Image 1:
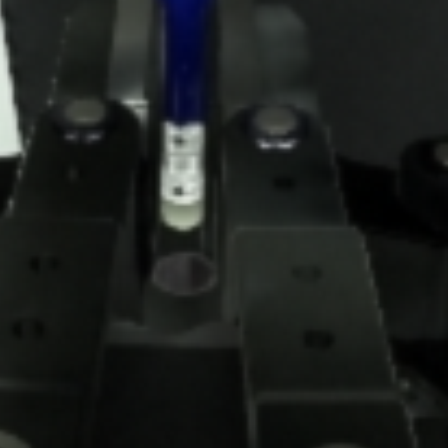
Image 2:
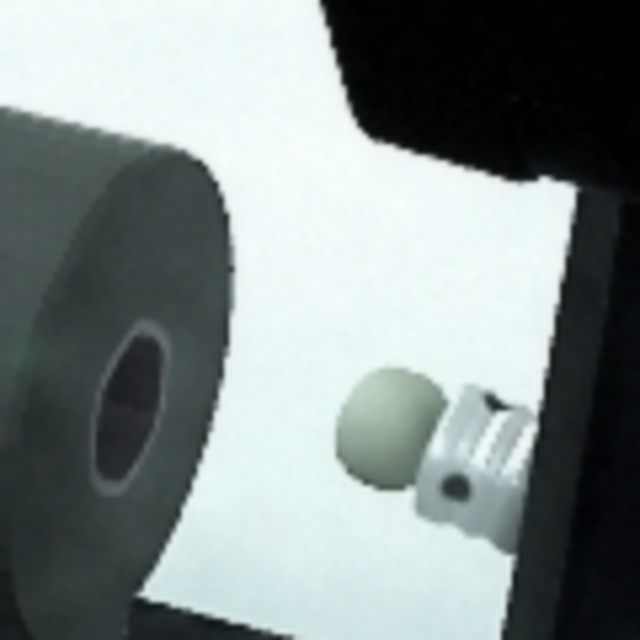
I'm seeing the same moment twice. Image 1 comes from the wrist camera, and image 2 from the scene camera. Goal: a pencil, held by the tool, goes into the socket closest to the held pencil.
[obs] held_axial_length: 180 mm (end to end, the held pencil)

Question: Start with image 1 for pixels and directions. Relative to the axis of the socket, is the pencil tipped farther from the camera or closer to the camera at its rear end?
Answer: farther
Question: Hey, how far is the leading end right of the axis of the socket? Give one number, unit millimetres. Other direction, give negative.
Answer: -0.3
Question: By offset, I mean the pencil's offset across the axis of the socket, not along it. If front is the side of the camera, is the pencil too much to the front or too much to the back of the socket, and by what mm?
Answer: Too much to the front, 3.3 mm.
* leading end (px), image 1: (182, 225)
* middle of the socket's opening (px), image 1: (184, 273)
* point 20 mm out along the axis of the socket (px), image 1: (183, 162)
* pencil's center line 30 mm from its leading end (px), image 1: (185, 28)
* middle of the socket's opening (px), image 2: (129, 408)
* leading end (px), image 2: (340, 408)
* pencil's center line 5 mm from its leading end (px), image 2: (432, 445)
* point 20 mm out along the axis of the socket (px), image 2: (492, 509)
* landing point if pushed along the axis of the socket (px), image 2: (132, 352)
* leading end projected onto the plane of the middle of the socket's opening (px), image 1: (183, 288)
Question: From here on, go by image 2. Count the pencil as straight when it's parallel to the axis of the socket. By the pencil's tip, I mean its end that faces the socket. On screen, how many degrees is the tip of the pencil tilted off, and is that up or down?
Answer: 6.4°, up
